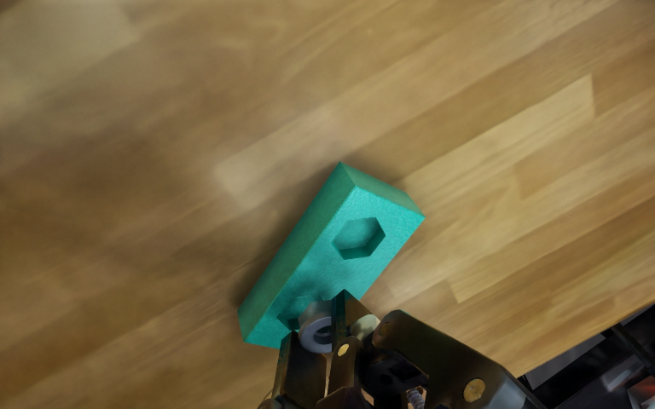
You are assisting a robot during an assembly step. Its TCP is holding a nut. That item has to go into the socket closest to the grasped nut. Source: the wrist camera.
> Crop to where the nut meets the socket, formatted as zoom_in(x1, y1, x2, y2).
zoom_in(250, 220, 380, 350)
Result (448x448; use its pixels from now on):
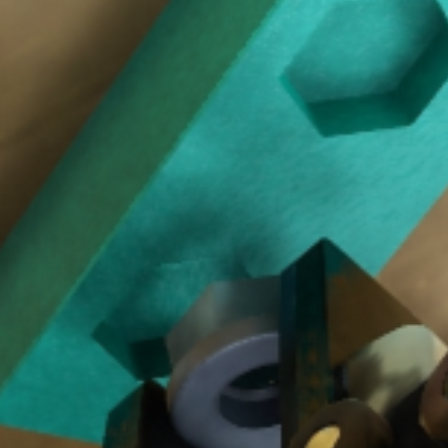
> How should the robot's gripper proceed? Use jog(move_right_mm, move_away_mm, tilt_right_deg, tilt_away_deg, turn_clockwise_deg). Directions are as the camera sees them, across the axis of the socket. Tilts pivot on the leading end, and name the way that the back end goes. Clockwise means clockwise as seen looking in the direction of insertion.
jog(-7.3, 3.4, 4, 0, 0)
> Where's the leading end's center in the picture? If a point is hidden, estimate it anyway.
(245, 325)
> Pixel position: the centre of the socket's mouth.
(183, 319)
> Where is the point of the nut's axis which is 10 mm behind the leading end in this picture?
(262, 386)
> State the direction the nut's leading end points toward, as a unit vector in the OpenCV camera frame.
[-0.22, -0.58, 0.79]
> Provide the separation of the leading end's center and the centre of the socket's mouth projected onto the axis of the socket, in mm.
7.8 mm
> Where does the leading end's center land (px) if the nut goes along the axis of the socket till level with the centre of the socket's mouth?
(228, 283)
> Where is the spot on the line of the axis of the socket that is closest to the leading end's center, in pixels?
(198, 362)
